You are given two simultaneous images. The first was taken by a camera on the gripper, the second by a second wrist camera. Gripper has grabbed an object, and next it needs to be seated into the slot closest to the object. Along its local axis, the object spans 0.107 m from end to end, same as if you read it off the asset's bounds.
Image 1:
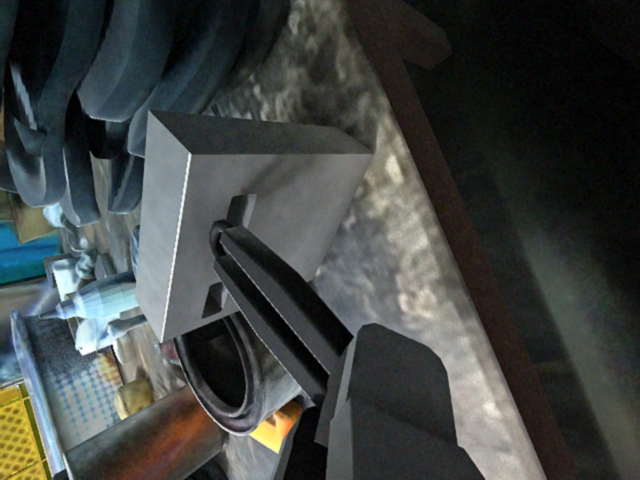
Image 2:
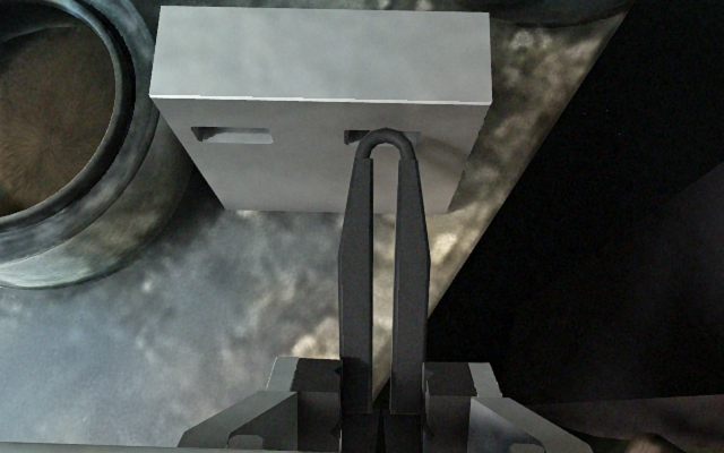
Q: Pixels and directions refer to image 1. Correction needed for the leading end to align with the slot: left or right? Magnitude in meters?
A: 0.0082 m right
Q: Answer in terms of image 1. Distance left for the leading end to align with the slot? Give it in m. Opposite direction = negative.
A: -0.0082
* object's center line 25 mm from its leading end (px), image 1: x=256, y=280
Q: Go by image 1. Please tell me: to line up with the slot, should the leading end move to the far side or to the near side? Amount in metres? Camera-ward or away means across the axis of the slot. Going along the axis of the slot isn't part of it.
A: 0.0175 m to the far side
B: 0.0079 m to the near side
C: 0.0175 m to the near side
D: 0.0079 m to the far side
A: D
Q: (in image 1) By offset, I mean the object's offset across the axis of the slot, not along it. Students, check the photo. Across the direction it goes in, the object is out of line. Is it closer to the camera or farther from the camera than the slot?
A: Closer
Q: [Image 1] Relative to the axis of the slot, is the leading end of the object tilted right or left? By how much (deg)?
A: 0.1° left
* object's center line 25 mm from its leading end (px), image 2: x=384, y=221
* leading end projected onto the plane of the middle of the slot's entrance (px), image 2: x=386, y=120
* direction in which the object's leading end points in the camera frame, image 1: [-0.66, -0.61, 0.44]
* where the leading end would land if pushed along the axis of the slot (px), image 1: x=208, y=224
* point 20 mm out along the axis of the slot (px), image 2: x=381, y=208
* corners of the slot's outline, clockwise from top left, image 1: x=231, y=196, x=257, y=193, x=243, y=240, x=219, y=246
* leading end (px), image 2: x=386, y=128
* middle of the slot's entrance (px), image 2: x=382, y=138
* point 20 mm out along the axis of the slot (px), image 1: x=272, y=256
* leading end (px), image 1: x=211, y=228
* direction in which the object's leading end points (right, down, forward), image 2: [0.03, -0.96, 0.28]
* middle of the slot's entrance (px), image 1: x=238, y=220
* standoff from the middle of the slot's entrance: 0.0022 m
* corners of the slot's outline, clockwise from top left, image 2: x=343, y=129, x=423, y=131, x=420, y=147, x=344, y=145
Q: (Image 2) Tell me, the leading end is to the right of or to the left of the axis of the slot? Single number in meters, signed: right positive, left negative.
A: 0.0008
